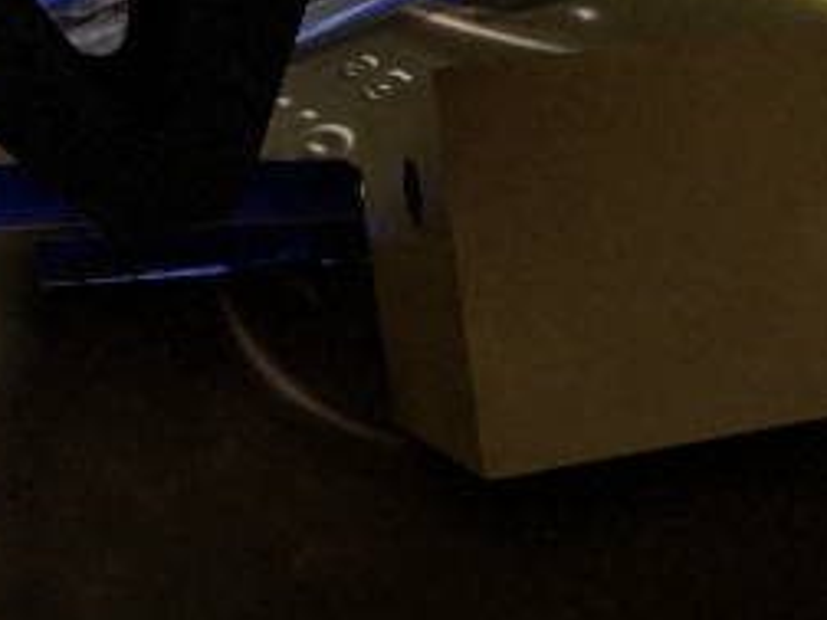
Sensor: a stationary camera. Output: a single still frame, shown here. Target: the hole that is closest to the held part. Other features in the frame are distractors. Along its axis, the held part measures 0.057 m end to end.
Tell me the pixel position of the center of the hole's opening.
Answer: (412, 193)
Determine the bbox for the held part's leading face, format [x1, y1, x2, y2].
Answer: [352, 161, 368, 216]
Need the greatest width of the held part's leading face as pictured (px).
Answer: 56
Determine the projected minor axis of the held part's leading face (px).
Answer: 16
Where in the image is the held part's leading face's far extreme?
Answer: (352, 190)
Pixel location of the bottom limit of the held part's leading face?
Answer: (361, 217)
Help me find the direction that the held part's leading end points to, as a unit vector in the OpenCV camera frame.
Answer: [0.94, -0.07, 0.33]
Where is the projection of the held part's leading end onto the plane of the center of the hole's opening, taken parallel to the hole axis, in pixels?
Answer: (392, 184)
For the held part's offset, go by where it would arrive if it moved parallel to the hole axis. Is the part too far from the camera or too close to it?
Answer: Too far from the camera, by 10 mm.
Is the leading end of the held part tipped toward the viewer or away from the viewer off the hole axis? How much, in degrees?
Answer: 6° away
